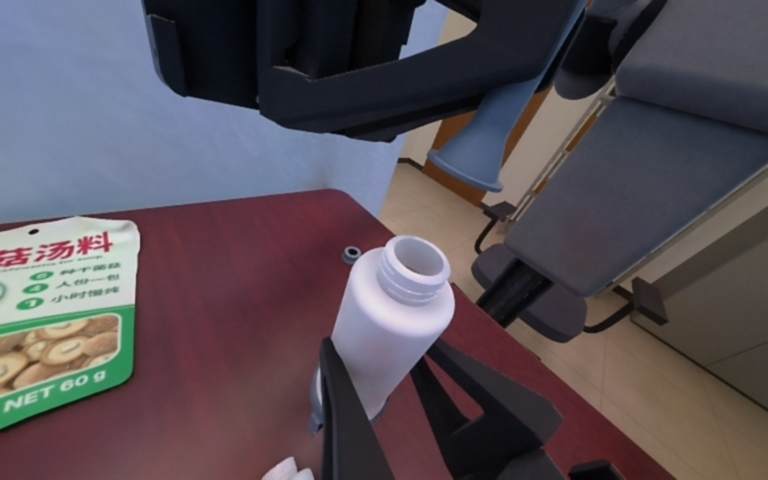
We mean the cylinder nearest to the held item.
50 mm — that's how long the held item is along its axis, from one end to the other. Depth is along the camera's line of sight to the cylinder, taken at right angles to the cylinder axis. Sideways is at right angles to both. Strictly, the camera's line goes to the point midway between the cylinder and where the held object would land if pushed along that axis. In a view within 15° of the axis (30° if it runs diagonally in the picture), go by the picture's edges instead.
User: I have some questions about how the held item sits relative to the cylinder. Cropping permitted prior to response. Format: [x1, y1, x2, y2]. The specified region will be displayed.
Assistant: [250, 10, 610, 370]
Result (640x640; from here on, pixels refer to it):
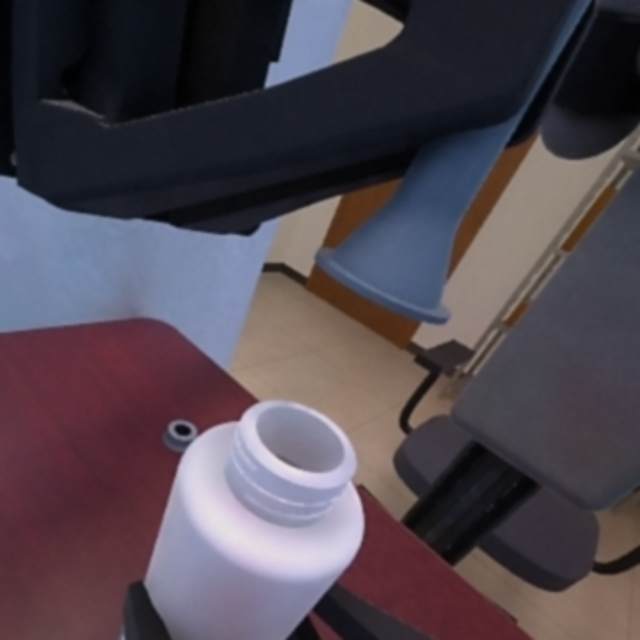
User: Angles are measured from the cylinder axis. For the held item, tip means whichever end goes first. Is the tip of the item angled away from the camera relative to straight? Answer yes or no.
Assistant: no
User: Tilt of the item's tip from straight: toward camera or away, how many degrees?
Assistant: Toward, 2.8°
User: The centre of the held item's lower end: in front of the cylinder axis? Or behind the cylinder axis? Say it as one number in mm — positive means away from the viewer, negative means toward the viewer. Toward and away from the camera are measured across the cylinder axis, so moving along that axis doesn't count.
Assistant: 1
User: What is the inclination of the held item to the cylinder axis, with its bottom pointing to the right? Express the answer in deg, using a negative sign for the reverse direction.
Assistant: -3.1
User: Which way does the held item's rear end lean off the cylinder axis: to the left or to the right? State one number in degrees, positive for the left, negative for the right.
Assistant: -3.1
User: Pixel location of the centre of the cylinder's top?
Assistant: (300, 436)
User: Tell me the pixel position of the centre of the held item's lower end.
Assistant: (379, 286)
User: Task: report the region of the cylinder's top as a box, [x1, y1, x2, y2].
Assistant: [241, 397, 357, 485]
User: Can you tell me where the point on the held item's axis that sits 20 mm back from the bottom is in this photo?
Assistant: (464, 142)
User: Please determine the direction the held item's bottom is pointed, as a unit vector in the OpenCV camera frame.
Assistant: [-0.35, 0.76, 0.55]
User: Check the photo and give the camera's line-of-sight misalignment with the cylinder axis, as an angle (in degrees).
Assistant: 54.6°
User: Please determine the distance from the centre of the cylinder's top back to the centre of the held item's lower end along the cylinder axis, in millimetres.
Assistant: 32 mm
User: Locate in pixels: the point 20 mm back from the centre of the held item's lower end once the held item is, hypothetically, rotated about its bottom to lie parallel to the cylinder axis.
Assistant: (457, 138)
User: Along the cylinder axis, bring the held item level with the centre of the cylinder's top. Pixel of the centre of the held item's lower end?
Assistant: (301, 435)
